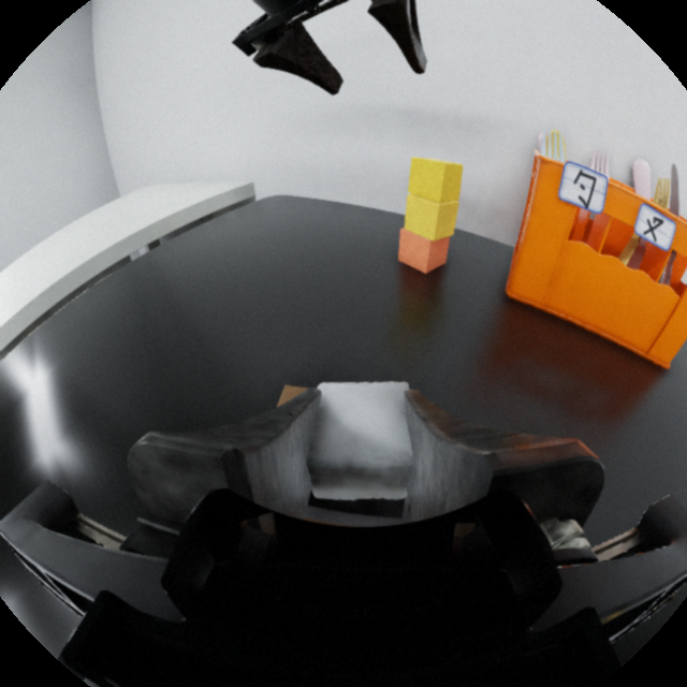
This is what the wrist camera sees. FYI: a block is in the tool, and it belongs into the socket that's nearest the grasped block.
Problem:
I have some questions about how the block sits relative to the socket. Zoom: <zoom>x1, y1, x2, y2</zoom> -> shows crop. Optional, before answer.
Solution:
<zoom>230, 330, 460, 560</zoom>
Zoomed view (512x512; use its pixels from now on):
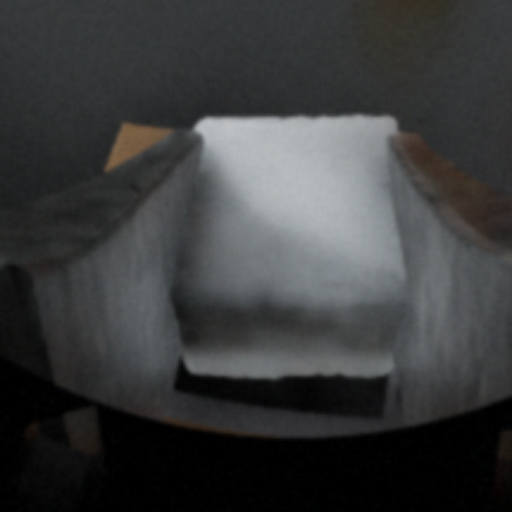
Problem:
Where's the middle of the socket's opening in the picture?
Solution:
[291, 299]
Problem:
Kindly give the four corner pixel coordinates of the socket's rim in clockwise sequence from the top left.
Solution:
[204, 190], [410, 215], [394, 422], [152, 386]
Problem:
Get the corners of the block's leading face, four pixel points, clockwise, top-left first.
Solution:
[200, 209], [382, 210], [397, 381], [179, 378]
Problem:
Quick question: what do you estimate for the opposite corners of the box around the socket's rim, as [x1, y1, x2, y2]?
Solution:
[152, 190, 410, 422]
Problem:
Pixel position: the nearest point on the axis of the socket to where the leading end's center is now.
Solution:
[291, 295]
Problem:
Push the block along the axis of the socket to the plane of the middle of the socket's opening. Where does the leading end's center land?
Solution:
[289, 295]
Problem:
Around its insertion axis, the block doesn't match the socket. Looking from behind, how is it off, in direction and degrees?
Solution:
Counter-clockwise by 8°
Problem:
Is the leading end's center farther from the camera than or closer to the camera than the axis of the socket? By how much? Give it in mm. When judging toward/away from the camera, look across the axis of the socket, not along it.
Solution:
Farther, 0.9 mm
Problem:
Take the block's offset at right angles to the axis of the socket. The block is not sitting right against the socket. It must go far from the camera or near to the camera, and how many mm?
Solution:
Near to the camera, by 0.9 mm.
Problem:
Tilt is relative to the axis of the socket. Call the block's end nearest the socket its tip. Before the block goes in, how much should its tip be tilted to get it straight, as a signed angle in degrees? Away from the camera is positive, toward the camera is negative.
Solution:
+6°
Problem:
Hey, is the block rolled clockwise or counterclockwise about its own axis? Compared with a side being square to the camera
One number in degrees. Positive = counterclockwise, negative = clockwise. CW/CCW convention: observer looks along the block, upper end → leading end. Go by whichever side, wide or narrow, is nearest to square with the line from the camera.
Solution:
0
